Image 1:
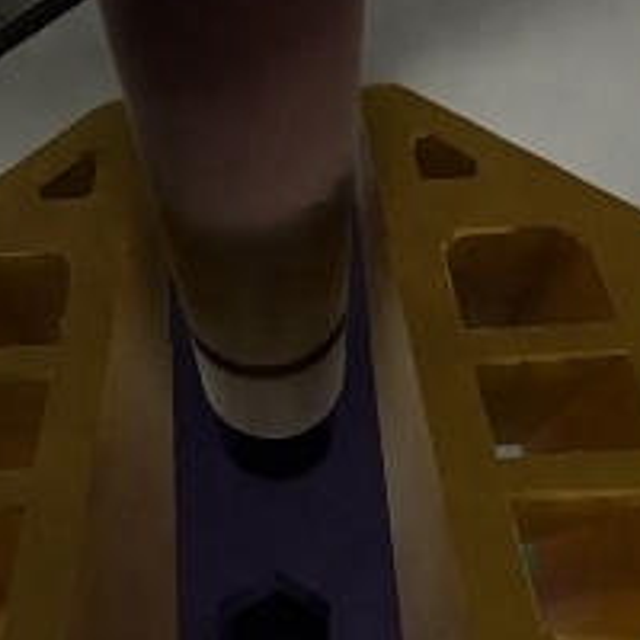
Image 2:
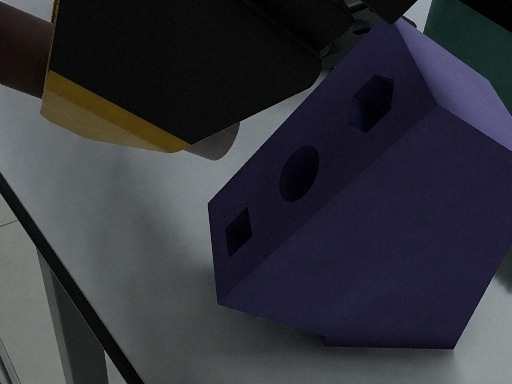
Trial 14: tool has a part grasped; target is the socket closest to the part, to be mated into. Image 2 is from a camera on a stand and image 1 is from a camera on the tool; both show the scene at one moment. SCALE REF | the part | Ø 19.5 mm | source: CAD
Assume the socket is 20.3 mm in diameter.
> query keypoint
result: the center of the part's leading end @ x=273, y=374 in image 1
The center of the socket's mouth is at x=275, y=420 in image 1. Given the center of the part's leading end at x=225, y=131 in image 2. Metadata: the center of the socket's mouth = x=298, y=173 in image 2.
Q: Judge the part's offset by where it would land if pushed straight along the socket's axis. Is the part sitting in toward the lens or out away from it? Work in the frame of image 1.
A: in

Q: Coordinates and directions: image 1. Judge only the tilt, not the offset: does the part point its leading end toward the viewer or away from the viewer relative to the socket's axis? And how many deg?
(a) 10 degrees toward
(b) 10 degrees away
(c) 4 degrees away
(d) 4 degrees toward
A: d
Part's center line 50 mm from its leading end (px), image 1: x=251, y=172
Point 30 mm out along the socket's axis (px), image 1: x=270, y=362
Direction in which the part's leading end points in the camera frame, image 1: [0.09, 0.46, 0.88]
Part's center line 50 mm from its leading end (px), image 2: x=66, y=69
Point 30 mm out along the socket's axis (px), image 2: x=225, y=139
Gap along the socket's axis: 31.6 mm
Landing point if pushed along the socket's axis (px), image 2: x=302, y=168
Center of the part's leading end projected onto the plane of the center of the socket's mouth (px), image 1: x=278, y=433

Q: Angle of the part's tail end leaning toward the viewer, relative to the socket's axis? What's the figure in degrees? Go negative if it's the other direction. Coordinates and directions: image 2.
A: -1
